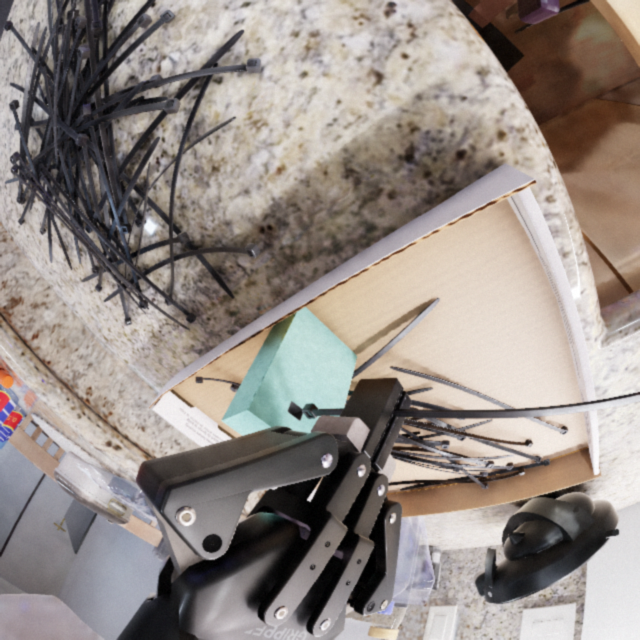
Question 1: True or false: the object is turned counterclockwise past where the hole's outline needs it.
False

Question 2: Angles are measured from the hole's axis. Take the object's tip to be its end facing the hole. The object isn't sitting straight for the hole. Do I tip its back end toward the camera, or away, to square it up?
Away

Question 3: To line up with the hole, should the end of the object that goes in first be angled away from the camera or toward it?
toward

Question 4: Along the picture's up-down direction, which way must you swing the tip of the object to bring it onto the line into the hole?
Downward

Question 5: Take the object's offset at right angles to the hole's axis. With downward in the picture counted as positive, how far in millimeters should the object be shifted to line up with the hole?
-2 mm

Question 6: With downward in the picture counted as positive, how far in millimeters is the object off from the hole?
+2 mm
